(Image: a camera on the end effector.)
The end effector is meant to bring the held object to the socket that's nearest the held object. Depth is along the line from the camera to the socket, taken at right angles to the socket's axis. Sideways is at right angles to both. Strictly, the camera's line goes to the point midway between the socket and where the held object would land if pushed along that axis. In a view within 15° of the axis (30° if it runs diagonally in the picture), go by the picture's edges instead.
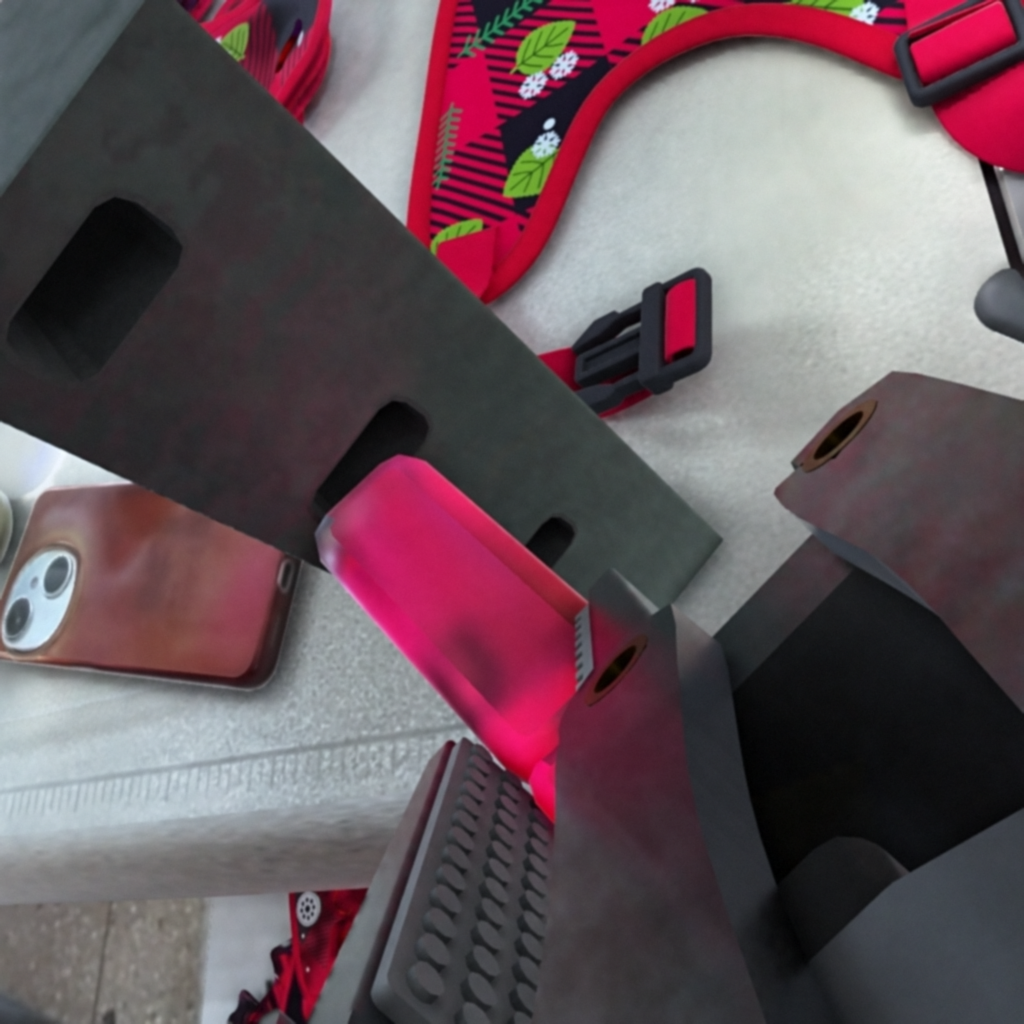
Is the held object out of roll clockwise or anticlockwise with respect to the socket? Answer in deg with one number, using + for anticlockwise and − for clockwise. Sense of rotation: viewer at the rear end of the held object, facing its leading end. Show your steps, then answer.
Across its leading end, its midline runs from (320, 542) to (406, 461)
Matched to the socket, that would run from (328, 547) to (399, 455)
So it's rolled about 13° clockwise
Answer: -13
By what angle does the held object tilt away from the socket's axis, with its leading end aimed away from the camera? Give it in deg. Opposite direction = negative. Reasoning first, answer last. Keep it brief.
If it were straight, the held object would be seen about 44° from end-on
It's seen about 45° from end-on
Its rear end leans 45 - 44 = 1° further from the camera, so its leading end points nearer to the camera
Answer: -1
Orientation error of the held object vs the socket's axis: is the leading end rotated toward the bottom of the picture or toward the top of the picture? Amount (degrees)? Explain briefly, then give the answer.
Leading end at (363, 501)
50 mm back along its center line: (546, 681)
If it were straight, that would be at (544, 680)
The difference has a component of 0.1 px toward the top of the picture
At about 7.23 px/mm, that's 0.1 / 7.23 = 0.0 mm
Its rear end leans asin(0.0 / 50) = 0° that way
Answer: 0°
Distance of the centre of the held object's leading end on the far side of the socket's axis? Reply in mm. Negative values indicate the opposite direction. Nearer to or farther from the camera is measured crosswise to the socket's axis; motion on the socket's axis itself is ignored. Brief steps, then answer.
Leading end at (363, 501), socket at (371, 465)
Gap along the axis ≈ 5.5 mm
Pushed straight in, it lands at (348, 486)
Its miss has a component of 2.6 px nearer to the camera
Scale that way ≈ 4.19 px/mm
Offset = 2.6 / 4.19 = 0.6 mm
Answer: -0.6
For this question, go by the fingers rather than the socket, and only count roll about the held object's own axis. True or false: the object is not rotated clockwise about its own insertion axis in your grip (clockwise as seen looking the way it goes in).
False
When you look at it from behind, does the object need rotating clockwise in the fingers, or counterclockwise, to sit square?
counterclockwise
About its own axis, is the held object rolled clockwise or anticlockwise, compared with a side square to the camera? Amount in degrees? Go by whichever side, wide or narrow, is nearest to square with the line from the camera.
2° clockwise
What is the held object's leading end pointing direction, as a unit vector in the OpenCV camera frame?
[-0.60, -0.51, 0.61]
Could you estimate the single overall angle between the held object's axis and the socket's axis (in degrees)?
1
